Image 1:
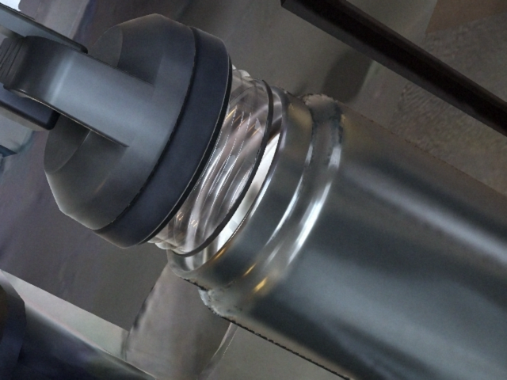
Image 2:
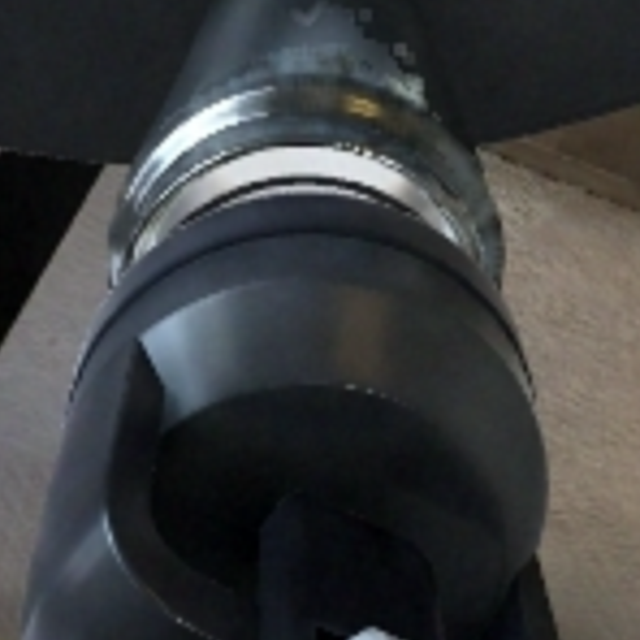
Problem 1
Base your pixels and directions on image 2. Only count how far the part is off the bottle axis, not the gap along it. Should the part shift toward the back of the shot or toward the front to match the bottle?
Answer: Toward the front

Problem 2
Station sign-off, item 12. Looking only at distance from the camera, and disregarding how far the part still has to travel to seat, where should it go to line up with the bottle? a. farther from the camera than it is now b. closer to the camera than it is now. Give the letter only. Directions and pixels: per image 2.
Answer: b

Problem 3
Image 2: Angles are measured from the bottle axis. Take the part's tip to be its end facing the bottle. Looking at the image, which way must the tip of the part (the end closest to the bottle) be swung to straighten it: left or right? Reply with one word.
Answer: right

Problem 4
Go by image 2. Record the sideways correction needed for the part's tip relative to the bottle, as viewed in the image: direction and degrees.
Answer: Right, 2°

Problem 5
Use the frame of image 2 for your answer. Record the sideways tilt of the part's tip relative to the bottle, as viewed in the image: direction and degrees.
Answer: Left, 2°
